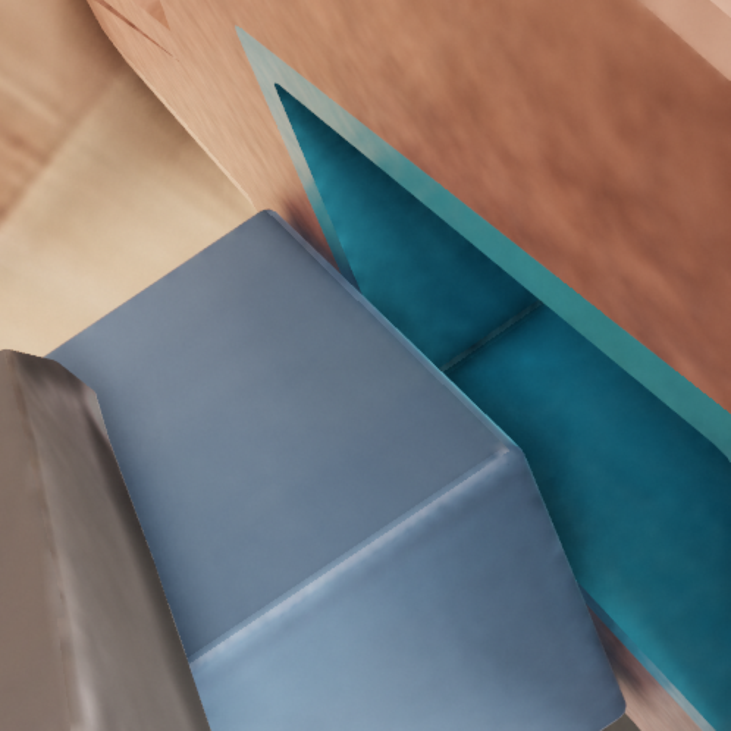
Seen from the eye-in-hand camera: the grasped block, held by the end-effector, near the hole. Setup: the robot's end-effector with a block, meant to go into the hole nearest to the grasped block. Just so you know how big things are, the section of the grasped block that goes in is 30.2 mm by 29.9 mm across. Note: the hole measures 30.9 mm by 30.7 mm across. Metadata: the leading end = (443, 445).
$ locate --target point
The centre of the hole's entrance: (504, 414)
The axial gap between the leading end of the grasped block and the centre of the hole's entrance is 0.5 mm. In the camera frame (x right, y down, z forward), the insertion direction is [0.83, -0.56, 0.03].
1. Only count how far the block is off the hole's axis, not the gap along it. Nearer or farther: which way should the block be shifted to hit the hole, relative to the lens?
Nearer
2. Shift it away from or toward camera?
Toward
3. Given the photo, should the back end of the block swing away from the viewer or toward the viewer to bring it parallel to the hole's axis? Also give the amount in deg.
toward, 1°
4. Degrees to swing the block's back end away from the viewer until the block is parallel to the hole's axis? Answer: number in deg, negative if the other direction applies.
-1
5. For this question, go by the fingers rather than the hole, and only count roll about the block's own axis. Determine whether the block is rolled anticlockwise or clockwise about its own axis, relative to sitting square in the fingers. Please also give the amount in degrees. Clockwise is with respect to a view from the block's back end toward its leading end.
anticlockwise, 6°
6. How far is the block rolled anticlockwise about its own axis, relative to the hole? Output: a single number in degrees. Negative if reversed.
7
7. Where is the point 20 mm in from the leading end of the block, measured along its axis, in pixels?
(205, 606)
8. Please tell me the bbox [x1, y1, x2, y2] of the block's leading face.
[270, 200, 633, 713]
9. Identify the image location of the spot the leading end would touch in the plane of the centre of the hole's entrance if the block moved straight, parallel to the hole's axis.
(449, 441)
